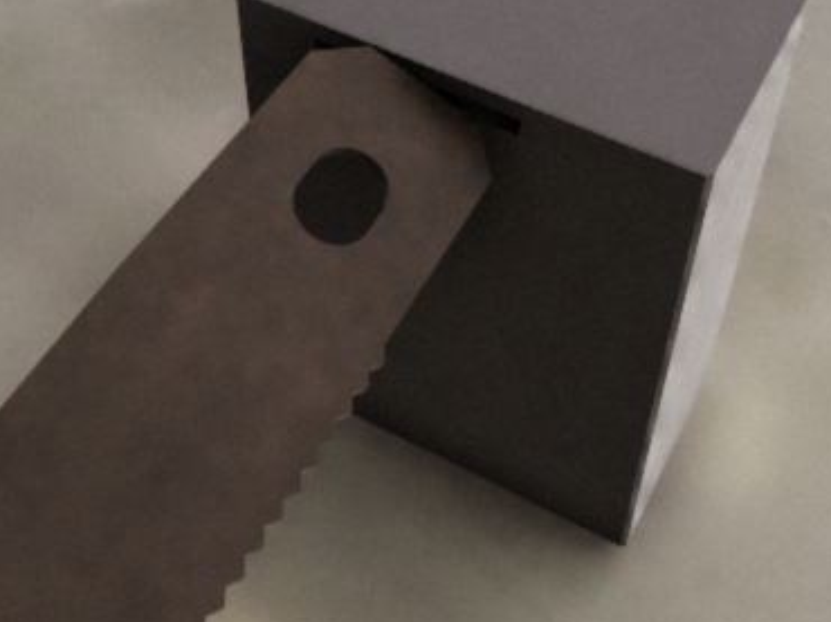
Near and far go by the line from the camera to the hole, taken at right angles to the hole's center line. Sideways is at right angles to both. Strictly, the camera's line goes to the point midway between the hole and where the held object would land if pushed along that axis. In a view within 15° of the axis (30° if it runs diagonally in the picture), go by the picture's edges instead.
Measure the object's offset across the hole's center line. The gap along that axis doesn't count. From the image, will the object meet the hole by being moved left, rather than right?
Yes
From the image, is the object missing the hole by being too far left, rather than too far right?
No
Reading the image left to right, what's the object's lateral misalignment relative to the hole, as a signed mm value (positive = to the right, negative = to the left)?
+1 mm
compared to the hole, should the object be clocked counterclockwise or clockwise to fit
counterclockwise
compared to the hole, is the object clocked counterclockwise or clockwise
clockwise
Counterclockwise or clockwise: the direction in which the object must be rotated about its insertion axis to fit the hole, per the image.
counterclockwise
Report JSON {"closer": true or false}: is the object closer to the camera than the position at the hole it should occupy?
{"closer": true}
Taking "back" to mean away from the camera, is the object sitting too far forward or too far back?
too far forward
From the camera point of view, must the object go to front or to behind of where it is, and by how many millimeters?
To behind, 1 mm
